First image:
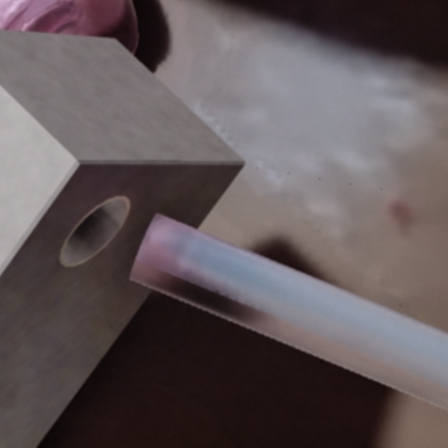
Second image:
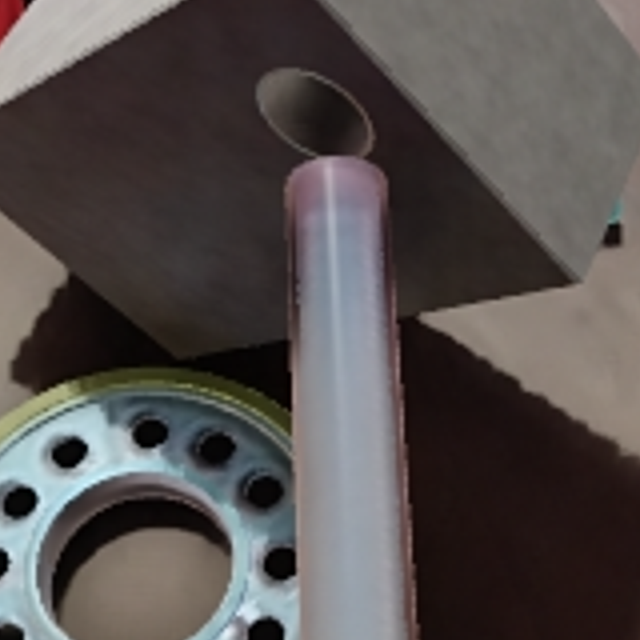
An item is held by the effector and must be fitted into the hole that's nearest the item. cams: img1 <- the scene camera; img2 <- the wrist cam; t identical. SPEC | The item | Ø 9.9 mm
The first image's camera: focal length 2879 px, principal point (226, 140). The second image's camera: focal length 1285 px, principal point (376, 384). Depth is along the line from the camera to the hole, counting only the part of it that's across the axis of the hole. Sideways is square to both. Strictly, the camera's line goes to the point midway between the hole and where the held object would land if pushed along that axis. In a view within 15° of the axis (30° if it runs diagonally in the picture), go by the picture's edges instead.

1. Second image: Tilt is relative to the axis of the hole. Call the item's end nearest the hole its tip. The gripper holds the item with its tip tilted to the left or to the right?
The tip is tilted to the left.
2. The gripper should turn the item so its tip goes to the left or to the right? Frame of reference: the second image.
So the tip goes to the right.
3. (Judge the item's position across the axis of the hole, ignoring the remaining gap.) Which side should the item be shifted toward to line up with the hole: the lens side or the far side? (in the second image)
the lens side
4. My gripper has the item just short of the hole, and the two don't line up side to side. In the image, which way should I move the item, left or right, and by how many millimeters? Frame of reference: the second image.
Left, 5.1 mm
